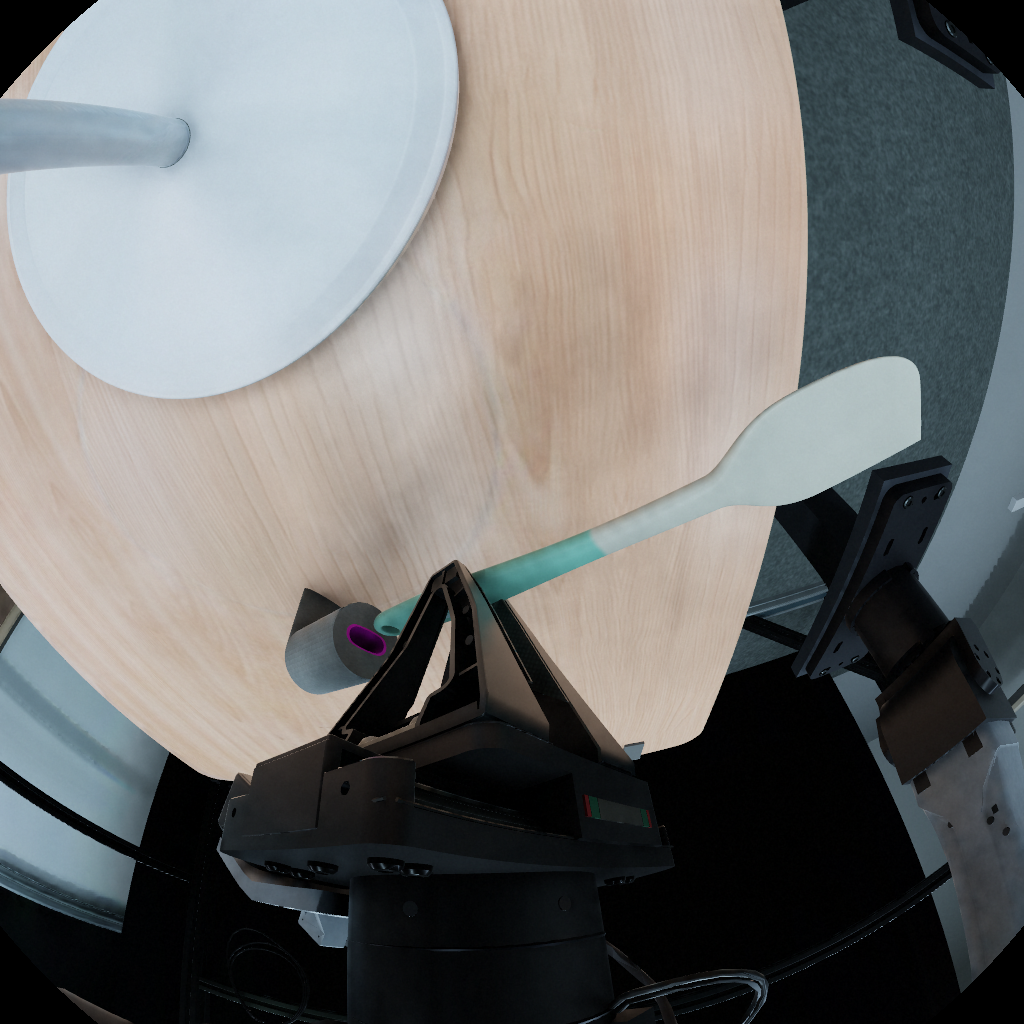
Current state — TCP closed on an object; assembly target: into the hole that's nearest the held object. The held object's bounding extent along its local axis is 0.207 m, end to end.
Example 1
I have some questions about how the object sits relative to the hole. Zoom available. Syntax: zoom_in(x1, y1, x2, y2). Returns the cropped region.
zoom_in(320, 580, 420, 680)
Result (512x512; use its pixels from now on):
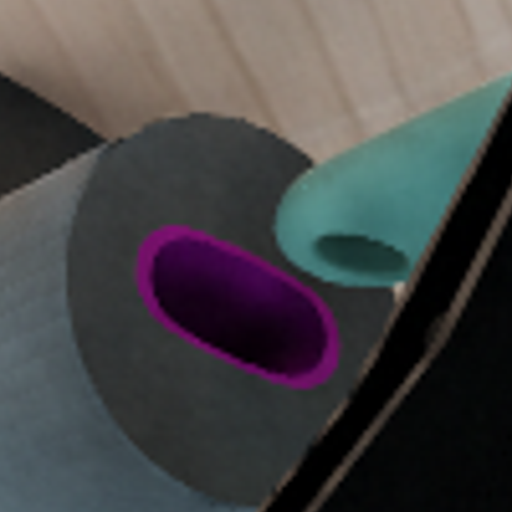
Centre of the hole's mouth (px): (240, 308)
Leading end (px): (305, 248)
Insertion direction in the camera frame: [-0.77, 0.42, 0.48]
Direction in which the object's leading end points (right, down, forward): [-0.78, 0.39, 0.48]
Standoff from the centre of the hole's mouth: 8 mm
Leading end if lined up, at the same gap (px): (295, 285)
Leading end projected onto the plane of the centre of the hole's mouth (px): (250, 271)
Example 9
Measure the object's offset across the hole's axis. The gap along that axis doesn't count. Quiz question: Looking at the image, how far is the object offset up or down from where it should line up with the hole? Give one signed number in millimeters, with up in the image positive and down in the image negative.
+3 mm
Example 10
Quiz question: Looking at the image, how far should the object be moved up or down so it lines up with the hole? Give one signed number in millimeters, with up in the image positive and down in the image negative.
-3 mm
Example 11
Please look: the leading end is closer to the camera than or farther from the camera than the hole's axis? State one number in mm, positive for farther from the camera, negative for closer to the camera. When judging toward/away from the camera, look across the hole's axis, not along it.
+3
